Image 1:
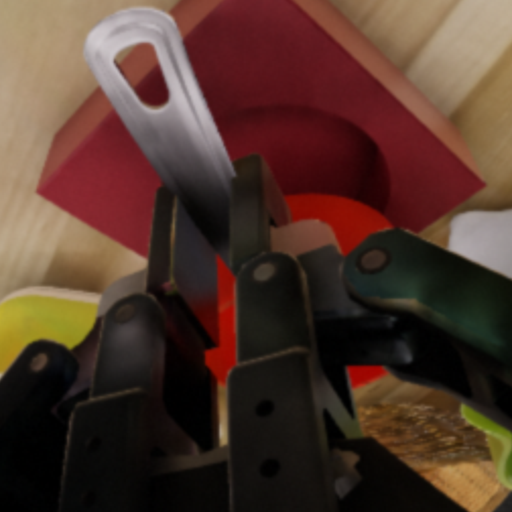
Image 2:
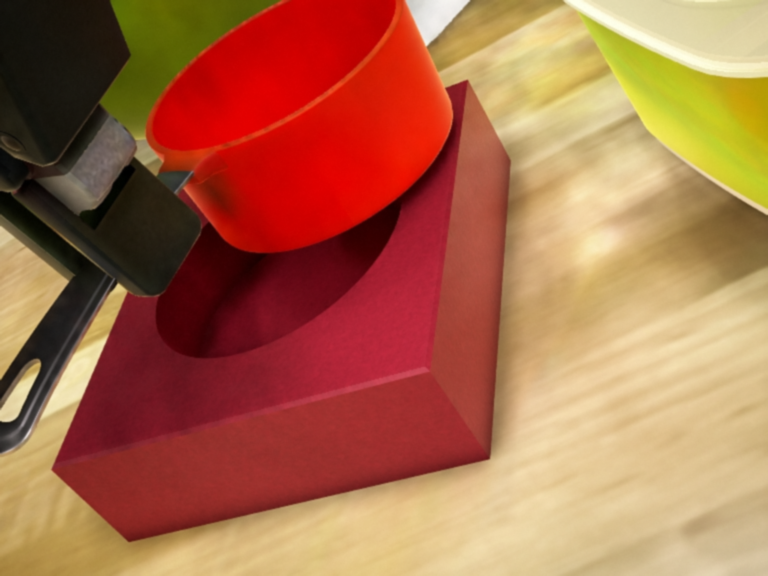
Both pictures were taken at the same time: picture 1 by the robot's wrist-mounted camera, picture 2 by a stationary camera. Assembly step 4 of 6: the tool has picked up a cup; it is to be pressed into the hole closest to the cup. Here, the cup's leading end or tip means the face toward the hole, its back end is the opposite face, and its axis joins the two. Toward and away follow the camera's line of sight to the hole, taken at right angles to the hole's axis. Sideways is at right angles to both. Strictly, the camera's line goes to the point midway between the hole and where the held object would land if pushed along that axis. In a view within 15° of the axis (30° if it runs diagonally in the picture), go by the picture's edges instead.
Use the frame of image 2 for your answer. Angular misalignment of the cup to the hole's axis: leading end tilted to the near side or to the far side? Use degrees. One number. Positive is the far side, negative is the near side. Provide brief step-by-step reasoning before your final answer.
If it were straight, the cup would be seen about 62° from end-on
It's seen about 63° from end-on
Its back end leans 63 - 62 = 1° to the far side, so its leading end points to the near side
=> -1

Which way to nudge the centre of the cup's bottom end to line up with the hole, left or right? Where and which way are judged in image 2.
Left

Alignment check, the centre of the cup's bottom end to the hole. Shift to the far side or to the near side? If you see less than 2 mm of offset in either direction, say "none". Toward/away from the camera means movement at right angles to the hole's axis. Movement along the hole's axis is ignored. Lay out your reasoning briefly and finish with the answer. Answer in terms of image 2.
Image 2: leading end at (334, 166), hole at (275, 249)
Image 1: leading end at (298, 263), hole at (275, 200)
Let g be the gap along the axis, d the offset away from image 2's camera, and s the offset to the right in image 2
s ≈ 25.1 mm
In image 2 it looks 8.7 mm out along the axis: 0.87 g + 0.49 d - 0.03 s = 8.7
In image 1 it looks 5.2 mm across the axis (right is positive): 0.94 d - 0.33 s = 5.2
Solving: g = 2.8 mm, d = 14.3 mm
=> Near side

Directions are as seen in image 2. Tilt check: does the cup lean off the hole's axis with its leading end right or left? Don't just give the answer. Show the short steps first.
Leading end at (334, 166)
30 mm back along its center line: (278, 74)
If it were straight, that would be at (276, 76)
The difference has a component of 3.9 px right
At about 3.98 px/mm, that's 3.9 / 3.98 = 1.0 mm
Its back end leans asin(1.0 / 30) = 2° that way, so its leading end points left
=> Left

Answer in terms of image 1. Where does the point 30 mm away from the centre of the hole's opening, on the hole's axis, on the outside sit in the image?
(284, 274)

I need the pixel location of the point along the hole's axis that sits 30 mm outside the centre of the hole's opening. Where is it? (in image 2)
(210, 162)

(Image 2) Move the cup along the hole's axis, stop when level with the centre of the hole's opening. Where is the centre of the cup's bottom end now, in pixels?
(338, 173)

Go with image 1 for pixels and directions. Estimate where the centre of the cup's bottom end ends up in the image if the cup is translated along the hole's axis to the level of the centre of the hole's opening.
(297, 257)
